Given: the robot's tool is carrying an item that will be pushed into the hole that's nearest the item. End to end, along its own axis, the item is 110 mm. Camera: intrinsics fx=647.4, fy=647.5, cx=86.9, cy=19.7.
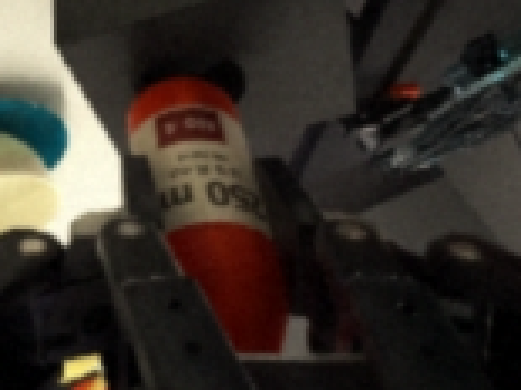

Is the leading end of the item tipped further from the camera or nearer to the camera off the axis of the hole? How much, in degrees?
Further, 12°
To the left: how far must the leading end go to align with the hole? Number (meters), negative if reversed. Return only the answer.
-0.004
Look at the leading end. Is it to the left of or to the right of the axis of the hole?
Left
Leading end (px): (179,114)
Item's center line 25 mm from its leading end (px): (191,177)
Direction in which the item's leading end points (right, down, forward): [-0.02, -0.55, 0.84]
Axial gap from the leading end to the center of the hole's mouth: 0.008 m
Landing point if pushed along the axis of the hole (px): (175,93)
